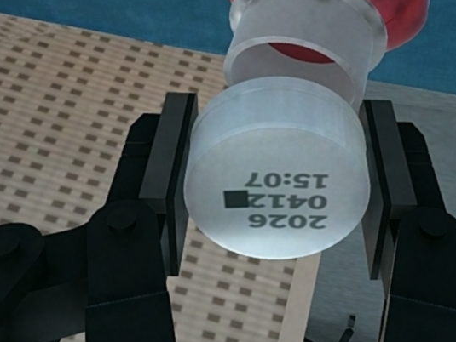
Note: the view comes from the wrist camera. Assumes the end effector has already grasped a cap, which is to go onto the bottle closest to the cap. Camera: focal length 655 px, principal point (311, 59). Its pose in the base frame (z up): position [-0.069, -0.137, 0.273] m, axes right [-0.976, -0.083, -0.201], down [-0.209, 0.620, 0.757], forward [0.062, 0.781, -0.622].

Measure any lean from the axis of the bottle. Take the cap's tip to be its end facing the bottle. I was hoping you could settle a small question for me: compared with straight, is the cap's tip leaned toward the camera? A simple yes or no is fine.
No
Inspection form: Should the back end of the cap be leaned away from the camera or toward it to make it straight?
The back end should be leaned 20° away from the camera.
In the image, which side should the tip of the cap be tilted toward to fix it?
Right
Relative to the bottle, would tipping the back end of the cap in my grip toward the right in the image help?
No
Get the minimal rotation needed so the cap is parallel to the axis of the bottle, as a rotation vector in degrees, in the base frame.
[-19, 12, 0]
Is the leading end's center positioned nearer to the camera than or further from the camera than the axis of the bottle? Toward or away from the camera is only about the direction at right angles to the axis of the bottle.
Further
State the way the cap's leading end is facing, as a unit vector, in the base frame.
[0.20, 0.32, -0.93]
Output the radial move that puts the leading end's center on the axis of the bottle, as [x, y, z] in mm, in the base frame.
[0.0, -7.0, 0.0]
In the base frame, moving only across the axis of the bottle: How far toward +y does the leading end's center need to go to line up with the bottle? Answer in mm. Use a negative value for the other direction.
-7
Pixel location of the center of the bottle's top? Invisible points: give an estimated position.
(292, 85)
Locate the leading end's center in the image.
(278, 146)
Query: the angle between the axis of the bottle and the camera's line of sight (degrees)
54 deg
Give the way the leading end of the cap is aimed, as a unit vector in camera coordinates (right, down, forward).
[-0.04, -0.55, 0.84]
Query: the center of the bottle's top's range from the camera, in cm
15.5 cm
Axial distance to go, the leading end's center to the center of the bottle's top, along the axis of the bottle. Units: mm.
13 mm
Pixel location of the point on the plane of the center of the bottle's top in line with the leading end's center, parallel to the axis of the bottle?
(290, 102)
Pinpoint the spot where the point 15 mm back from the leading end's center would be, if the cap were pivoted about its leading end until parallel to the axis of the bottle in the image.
(261, 204)
